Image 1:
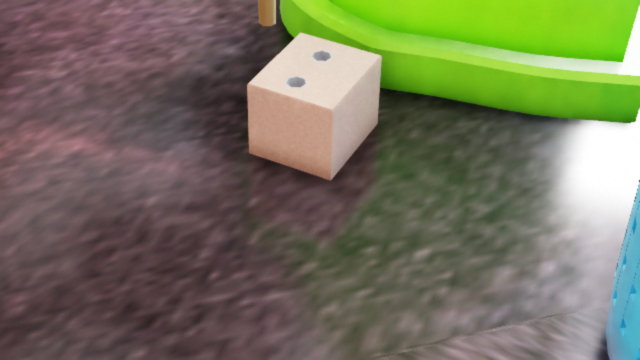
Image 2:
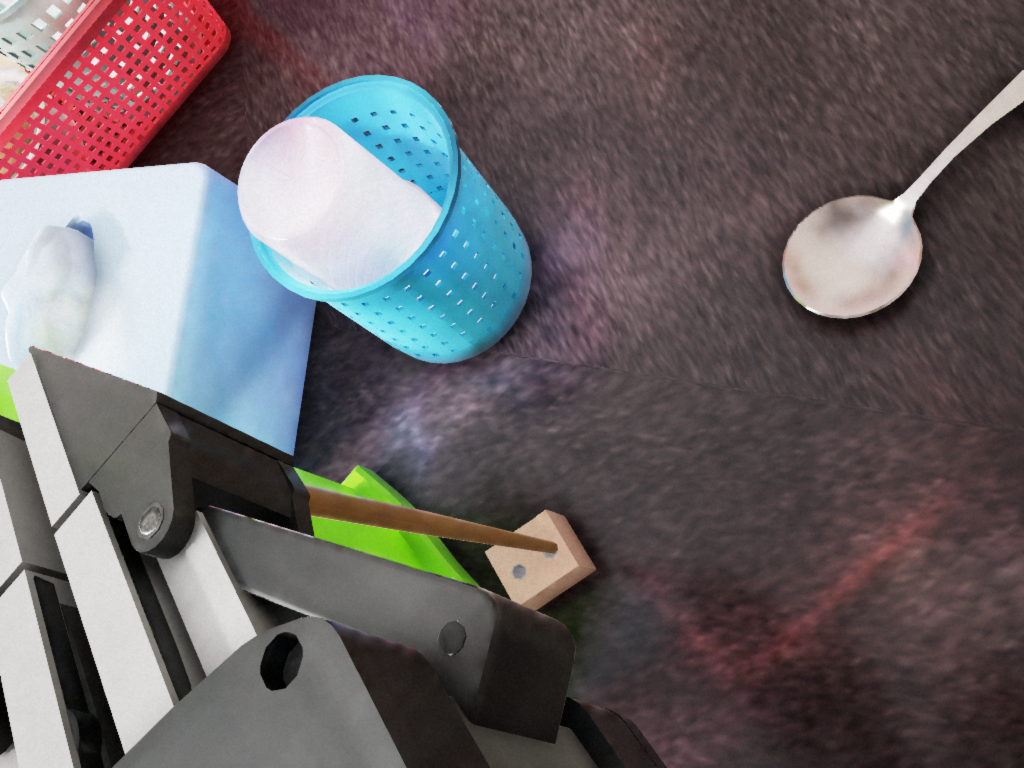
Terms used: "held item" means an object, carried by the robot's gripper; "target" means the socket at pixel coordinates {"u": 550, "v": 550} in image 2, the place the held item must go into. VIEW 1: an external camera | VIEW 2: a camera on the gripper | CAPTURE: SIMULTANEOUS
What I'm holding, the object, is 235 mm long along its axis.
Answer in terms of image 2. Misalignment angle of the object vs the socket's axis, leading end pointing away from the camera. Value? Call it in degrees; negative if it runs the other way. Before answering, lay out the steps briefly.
Leading end at (552, 547)
50 mm back along its center line: (501, 538)
If it were straight, that would be at (503, 535)
The difference has a component of 0.5 px away from the camera
At about 2.79 px/mm, that's 0.5 / 2.79 = 0.2 mm
Its tail end leans asin(0.2 / 50) = 0° that way
So: 0
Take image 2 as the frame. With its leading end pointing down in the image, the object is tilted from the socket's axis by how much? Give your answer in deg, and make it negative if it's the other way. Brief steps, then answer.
Leading end at (552, 547)
50 mm back along its center line: (501, 538)
If it were straight, that would be at (503, 535)
The difference has a component of 2.9 px down in the image
At about 3.06 px/mm, that's 2.9 / 3.06 = 0.9 mm
Its tail end leans asin(0.9 / 50) = 1° that way, so its leading end points up in the image
So: -1
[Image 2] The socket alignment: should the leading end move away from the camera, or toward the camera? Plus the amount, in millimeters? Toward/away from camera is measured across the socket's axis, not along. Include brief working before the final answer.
Image 2: leading end at (552, 547), socket at (550, 550)
Image 1: leading end at (267, 22), socket at (296, 82)
Let g be the gap along the axis, d the offset away from image 2's camera, and s the offset downward in image 2
s ≈ -1.2 mm
In image 2 it looks -0.7 mm out along the axis: 0.34 g + 0.94 d = -0.7
In image 1 it looks 15.7 mm out along the axis: 0.83 g + 0.15 d + 0.53 s = 15.7
Solving: g = 21.2 mm, d = -8.4 mm
So: Away, 8.4 mm
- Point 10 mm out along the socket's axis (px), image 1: (296, 51)
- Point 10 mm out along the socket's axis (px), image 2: (541, 548)
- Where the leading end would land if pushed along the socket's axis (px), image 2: (569, 552)
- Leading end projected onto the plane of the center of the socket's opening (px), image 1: (268, 88)
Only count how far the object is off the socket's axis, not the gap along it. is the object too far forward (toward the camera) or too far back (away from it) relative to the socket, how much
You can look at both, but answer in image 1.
too far forward, 3.3 mm
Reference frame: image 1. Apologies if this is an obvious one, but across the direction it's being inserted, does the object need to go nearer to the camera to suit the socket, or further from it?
further
